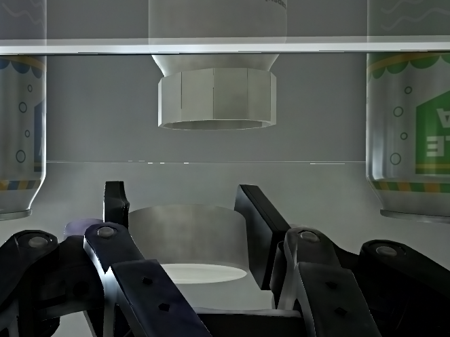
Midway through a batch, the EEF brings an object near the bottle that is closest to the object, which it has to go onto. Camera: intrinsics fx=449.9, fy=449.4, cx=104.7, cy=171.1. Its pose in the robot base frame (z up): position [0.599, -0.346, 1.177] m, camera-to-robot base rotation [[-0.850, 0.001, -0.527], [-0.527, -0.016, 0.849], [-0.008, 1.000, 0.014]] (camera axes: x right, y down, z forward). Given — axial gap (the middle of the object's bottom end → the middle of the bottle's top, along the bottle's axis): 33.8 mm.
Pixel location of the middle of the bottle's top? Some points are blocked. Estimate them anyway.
[215, 125]

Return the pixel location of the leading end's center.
[181, 222]

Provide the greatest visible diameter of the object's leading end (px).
126

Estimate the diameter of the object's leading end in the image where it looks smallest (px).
34

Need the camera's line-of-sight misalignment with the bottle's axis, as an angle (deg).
85

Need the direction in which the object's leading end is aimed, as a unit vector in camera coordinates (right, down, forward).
[0.03, -0.93, 0.37]

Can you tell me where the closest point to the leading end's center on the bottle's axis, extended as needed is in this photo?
[214, 226]

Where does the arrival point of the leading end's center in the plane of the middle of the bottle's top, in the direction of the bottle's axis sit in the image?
[182, 128]

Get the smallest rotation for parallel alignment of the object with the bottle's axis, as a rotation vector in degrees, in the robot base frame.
[-19, -13, 0]

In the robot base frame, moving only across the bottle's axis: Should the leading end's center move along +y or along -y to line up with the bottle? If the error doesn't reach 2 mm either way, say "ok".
-y

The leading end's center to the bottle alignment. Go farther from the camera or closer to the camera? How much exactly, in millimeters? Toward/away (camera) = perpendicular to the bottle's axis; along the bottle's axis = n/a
Unclear from this view: probably between 19.0 mm closer and 4.0 mm closer. A closer look or another angle would help.

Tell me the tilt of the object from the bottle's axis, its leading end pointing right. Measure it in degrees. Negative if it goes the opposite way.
-3

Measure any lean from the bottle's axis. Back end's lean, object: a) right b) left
a

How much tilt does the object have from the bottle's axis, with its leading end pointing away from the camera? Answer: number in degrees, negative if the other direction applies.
23

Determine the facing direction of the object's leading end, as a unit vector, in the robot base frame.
[-0.22, 0.32, -0.92]
